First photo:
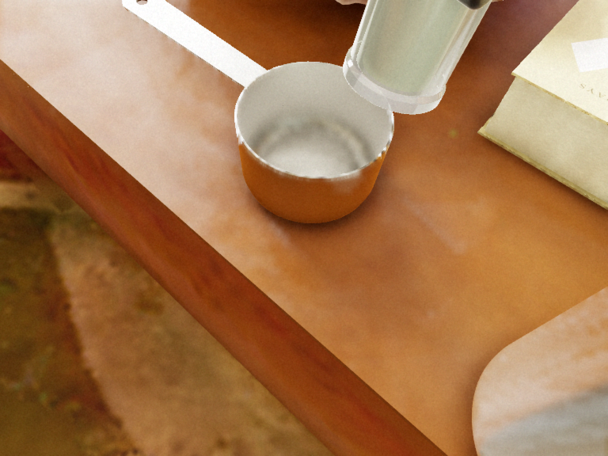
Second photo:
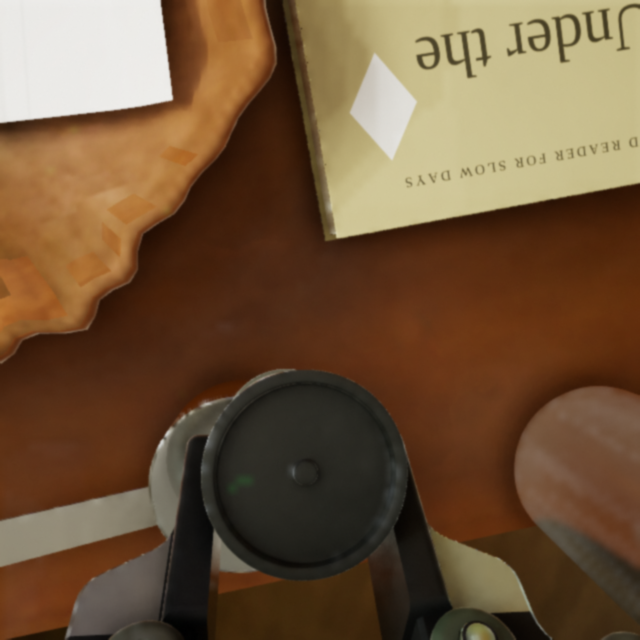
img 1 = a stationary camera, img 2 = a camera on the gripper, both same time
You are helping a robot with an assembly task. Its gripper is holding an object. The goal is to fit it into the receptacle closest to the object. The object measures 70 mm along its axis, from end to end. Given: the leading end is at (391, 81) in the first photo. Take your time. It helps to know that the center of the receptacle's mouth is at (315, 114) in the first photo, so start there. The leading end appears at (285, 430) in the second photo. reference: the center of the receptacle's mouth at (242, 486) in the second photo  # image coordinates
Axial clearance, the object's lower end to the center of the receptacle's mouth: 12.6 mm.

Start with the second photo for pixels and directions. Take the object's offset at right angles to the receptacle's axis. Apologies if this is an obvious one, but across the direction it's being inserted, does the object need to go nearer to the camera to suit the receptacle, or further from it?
further

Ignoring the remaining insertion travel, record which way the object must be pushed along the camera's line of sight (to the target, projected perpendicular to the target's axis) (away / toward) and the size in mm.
Away, 21 mm

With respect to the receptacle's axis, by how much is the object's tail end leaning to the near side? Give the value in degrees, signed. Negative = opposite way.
12

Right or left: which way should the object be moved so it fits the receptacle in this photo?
left

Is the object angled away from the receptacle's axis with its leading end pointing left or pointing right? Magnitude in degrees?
0°

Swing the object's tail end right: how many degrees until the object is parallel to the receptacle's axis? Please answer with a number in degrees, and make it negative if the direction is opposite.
0
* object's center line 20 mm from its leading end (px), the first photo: (418, 21)
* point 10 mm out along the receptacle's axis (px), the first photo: (317, 91)
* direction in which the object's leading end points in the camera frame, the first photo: [-0.22, 0.60, 0.77]
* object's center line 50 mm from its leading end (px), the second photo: (297, 455)
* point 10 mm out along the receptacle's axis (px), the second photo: (240, 500)
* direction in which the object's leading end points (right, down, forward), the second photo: [-0.10, 0.09, 0.99]
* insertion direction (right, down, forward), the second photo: [-0.10, -0.11, 0.99]
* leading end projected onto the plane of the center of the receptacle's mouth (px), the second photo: (283, 417)
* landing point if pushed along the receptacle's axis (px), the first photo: (383, 110)
